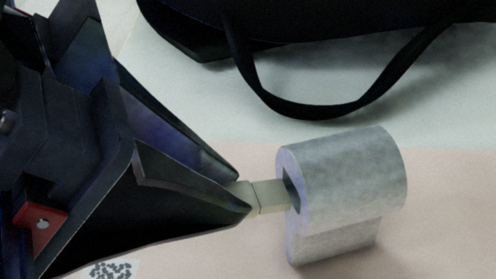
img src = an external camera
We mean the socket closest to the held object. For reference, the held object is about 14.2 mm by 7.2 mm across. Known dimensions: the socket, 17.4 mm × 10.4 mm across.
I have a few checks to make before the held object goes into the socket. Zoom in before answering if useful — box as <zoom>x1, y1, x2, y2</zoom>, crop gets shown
<zoom>220, 150, 330, 260</zoom>
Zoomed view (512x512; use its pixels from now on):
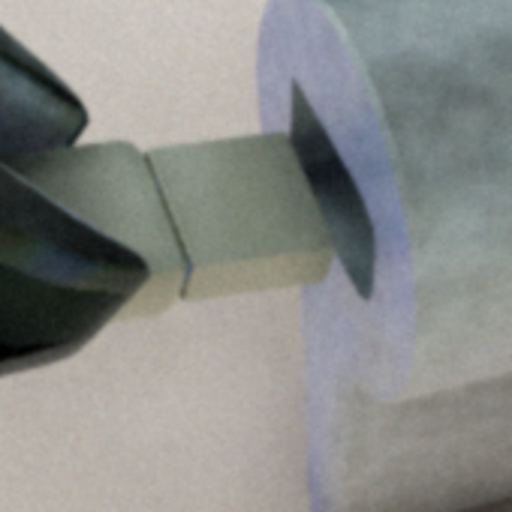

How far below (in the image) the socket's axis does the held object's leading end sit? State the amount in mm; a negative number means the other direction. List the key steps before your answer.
Leading end at (307, 205), socket at (331, 193)
Gap along the axis ≈ 2.3 mm
Pushed straight in, it lands at (335, 198)
Its miss has a component of 5.6 px down in the image
Scale that way ≈ 12.87 px/mm
Offset = 5.6 / 12.87 = 0.4 mm
Answer: 0.4

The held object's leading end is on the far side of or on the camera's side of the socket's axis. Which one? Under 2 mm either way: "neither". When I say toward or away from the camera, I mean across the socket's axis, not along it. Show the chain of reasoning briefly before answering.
Leading end at (307, 205), socket at (331, 193)
Gap along the axis ≈ 2.3 mm
Pushed straight in, it lands at (335, 198)
Its miss has a component of 2.8 px towards the camera
Scale that way ≈ 3.7 px/mm
Offset = 2.8 / 3.7 = 0.8 mm
Answer: neither

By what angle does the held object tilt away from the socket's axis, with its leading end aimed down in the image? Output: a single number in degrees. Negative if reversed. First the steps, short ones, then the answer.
Leading end at (307, 205)
10 mm back along its center line: (186, 221)
If it were straight, that would be at (185, 235)
The difference has a component of 13.3 px up in the image
At about 13.1 px/mm, that's 13.3 / 13.1 = 1.0 mm
Its back end leans asin(1.0 / 10) = 6° that way, so its leading end points down in the image
Answer: 6

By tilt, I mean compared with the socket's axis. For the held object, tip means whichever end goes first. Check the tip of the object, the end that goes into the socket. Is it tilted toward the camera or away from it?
Away from it

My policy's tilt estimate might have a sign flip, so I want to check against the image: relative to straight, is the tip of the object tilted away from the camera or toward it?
The tip is tilted away from the camera.

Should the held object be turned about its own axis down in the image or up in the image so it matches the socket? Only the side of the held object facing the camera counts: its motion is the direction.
Up

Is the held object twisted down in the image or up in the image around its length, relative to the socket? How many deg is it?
8° down

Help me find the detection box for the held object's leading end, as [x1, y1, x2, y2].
[275, 128, 340, 284]

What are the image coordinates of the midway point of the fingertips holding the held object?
(60, 234)

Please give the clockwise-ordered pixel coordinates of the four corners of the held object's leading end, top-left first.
(287, 128), (340, 246), (326, 284), (275, 165)

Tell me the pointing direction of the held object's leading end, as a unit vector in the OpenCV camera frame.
[0.94, -0.10, 0.33]

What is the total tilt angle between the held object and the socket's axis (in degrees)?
8
